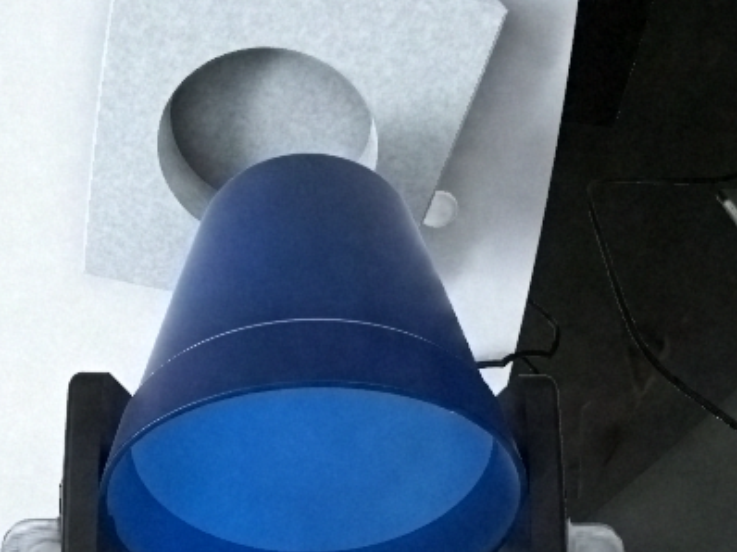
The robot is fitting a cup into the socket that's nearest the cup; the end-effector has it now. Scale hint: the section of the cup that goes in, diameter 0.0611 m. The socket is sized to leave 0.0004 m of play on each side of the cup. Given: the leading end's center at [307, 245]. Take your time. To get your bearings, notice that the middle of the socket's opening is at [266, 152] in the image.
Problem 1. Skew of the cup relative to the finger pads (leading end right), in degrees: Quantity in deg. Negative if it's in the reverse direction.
-1

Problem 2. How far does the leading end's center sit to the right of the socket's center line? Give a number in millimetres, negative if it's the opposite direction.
12

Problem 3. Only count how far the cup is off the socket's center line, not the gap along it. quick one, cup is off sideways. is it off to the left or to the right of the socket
to the right

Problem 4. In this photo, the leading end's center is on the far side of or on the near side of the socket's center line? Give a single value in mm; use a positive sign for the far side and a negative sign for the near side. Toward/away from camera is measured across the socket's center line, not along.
14

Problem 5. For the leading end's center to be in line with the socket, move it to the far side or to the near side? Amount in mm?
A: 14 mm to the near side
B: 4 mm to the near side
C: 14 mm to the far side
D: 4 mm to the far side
A

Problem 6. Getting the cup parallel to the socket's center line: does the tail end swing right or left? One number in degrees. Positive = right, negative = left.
-1

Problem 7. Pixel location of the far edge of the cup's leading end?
[301, 325]

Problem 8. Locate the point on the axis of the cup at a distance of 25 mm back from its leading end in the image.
[308, 307]

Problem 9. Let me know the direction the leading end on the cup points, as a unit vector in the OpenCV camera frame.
[-0.02, -0.63, 0.78]

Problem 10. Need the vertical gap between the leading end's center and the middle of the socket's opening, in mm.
24

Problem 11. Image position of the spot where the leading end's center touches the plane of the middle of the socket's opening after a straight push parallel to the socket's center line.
[307, 197]

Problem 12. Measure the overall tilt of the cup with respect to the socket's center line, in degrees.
1
